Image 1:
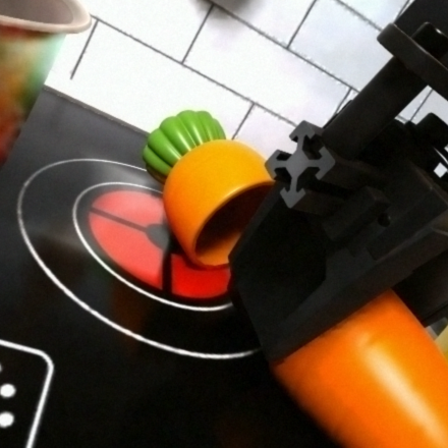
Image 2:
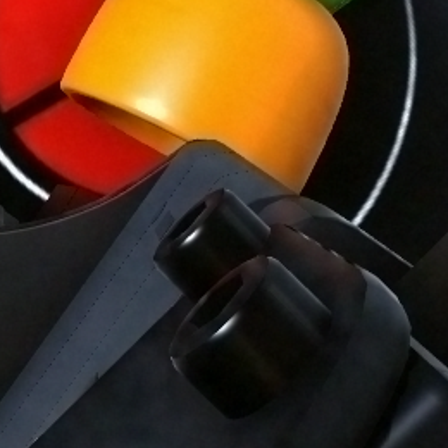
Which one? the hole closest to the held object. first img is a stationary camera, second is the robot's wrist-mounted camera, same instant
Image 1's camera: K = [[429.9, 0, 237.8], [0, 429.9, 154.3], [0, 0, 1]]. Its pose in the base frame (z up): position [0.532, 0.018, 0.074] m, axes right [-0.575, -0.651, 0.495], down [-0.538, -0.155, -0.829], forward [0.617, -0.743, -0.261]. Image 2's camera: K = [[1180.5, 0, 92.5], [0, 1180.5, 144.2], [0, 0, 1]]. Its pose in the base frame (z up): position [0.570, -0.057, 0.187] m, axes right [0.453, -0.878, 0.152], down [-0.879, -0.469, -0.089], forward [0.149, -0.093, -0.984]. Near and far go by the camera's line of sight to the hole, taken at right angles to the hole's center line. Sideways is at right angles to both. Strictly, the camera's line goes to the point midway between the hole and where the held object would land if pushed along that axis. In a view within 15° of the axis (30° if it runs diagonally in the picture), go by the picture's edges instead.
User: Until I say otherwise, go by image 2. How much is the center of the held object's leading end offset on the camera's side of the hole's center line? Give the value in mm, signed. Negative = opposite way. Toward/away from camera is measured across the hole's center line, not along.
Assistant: -2.6
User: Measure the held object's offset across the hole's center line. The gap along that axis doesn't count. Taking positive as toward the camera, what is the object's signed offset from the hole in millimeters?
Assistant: -2.6 mm
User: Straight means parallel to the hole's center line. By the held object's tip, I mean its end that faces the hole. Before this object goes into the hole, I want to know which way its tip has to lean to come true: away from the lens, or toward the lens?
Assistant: Toward the lens
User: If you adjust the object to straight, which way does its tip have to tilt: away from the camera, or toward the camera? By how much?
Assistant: Toward the camera, 10 degrees
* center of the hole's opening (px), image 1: (243, 226)
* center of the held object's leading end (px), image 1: (274, 265)
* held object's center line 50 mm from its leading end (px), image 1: (412, 422)
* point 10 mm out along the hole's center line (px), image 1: (262, 251)
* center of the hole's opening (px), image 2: (173, 147)
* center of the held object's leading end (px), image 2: (150, 245)
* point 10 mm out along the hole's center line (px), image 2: (141, 209)
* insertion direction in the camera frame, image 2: [0.47, -0.88, 0.05]
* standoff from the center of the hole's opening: 13.9 mm
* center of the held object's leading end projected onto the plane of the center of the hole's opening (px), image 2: (194, 160)
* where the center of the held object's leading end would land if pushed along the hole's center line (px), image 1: (248, 231)
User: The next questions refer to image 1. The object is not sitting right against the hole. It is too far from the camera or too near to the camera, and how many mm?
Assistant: Too far from the camera, by 4.3 mm.
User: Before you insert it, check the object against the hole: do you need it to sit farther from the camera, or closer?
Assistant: Closer
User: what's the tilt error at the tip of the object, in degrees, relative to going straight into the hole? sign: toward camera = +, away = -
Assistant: -10°
